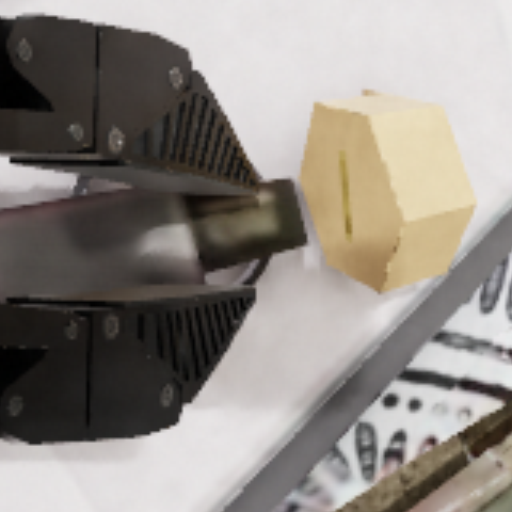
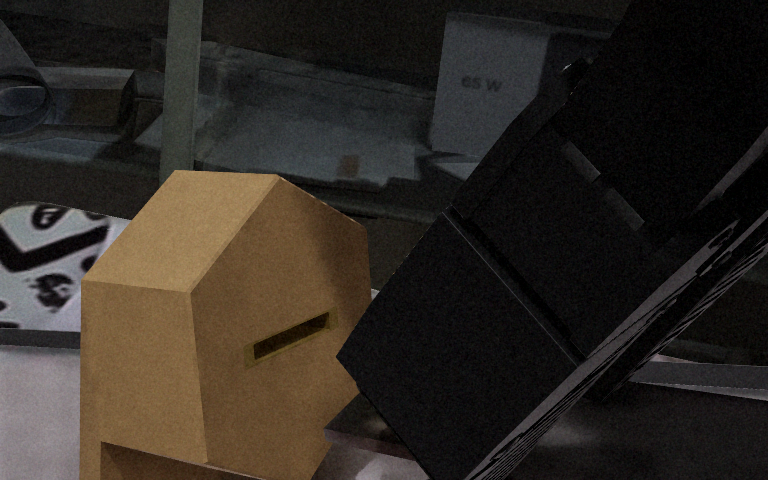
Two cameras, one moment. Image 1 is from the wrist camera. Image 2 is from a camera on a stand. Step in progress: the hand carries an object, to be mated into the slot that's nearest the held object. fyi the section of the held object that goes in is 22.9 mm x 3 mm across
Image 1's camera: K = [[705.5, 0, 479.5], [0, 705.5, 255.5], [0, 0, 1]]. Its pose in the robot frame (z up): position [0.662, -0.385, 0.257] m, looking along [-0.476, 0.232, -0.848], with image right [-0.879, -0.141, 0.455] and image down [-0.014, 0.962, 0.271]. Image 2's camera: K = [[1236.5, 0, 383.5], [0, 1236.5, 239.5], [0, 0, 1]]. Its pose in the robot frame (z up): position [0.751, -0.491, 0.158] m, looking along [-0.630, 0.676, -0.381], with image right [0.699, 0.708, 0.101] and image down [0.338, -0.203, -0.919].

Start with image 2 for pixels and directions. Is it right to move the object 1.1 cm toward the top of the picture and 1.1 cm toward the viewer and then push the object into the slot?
Not yet. Roll the object 11° clockwise, as seen from its tail end. Then make that move, and guide it straight in.
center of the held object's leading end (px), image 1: (300, 210)
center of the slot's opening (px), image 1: (345, 197)
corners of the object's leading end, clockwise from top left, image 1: (292, 176), (296, 176), (309, 244), (305, 244)
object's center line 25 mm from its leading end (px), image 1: (225, 228)
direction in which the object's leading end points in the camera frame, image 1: [0.75, -0.25, 0.61]
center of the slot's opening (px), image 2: (293, 336)
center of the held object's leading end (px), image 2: (351, 404)
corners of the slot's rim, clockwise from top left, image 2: (253, 344), (328, 311), (330, 329), (255, 363)
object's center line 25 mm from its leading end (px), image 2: (461, 422)
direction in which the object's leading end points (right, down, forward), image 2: [-0.83, -0.05, 0.56]
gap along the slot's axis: 0.8 cm
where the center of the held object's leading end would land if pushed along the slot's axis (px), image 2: (317, 399)
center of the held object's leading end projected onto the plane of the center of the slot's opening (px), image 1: (323, 205)
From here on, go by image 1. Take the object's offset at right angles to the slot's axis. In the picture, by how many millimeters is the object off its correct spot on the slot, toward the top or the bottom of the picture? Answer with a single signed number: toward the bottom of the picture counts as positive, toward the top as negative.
+1 mm
